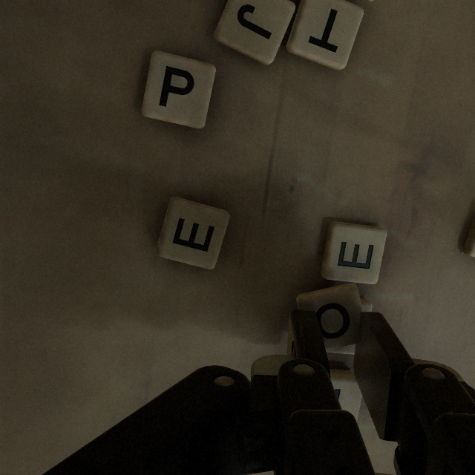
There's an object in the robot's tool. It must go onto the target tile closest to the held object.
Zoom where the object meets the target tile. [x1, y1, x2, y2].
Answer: [250, 190, 430, 370]
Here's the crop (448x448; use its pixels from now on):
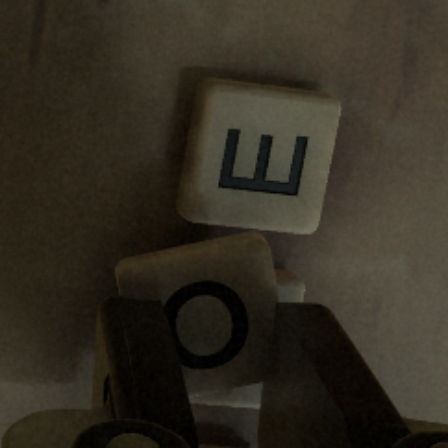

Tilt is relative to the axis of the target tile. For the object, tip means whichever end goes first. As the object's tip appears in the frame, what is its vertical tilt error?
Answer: Tip tilted up

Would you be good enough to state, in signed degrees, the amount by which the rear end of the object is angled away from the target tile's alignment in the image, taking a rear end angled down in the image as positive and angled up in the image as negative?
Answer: +4°

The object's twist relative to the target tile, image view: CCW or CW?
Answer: CCW

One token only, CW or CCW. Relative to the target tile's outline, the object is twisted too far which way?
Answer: CCW

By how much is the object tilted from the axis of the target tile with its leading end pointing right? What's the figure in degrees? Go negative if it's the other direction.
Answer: +7

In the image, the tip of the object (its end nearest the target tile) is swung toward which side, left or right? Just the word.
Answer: right

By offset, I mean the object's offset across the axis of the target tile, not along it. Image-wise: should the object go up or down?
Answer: Down

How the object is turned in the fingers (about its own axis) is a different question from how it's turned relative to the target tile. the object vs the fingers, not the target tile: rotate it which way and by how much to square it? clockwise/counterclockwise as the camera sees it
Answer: clockwise, 14°

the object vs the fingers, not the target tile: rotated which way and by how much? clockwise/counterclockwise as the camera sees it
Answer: counterclockwise, 14°

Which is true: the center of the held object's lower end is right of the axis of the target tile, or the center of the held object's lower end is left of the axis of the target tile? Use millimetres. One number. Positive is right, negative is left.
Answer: -7

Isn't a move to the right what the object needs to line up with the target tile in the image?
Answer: Yes
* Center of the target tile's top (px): [230, 341]
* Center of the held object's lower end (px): [199, 312]
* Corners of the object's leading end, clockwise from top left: [112, 259], [261, 227], [284, 364], [139, 394]
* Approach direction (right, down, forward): [-0.16, -0.18, 0.97]
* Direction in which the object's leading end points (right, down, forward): [-0.04, -0.25, 0.97]
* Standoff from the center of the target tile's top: 7 mm
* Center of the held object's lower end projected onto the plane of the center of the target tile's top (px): [182, 295]
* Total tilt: 8°
